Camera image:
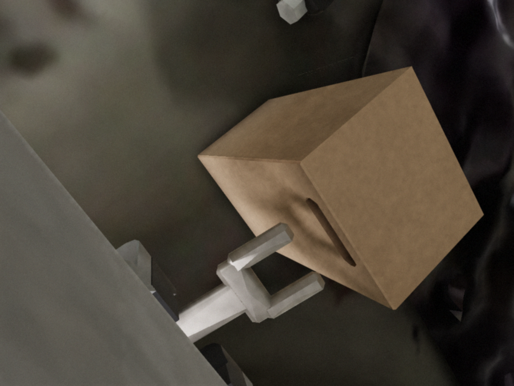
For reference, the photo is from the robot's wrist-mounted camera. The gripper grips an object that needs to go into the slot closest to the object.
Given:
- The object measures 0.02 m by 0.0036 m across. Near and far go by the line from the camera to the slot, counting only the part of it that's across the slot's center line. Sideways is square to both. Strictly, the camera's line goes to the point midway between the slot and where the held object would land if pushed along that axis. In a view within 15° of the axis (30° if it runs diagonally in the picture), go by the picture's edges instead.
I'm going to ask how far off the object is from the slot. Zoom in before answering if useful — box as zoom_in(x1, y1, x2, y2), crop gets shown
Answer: zoom_in(120, 76, 430, 386)
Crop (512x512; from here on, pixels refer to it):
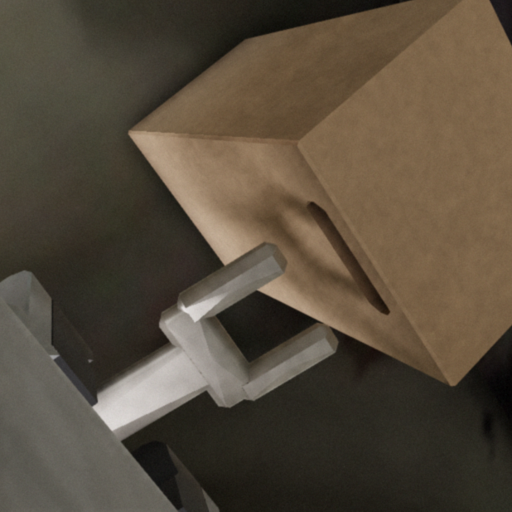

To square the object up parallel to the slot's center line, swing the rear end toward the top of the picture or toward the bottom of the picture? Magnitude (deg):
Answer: 12° down

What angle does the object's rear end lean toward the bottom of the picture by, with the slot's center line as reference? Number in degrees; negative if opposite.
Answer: -12

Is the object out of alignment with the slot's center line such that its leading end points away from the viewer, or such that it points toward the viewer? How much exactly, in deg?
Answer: 17° toward

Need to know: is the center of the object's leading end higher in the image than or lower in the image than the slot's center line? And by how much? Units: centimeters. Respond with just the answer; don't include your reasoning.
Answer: 0.03 cm higher
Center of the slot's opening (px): (348, 259)
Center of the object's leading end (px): (308, 294)
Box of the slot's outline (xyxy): [301, 199, 394, 318]
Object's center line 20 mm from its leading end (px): (186, 367)
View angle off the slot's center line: 71°
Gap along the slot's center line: 0.77 cm
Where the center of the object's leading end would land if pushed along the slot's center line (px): (346, 258)
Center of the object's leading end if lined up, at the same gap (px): (310, 295)
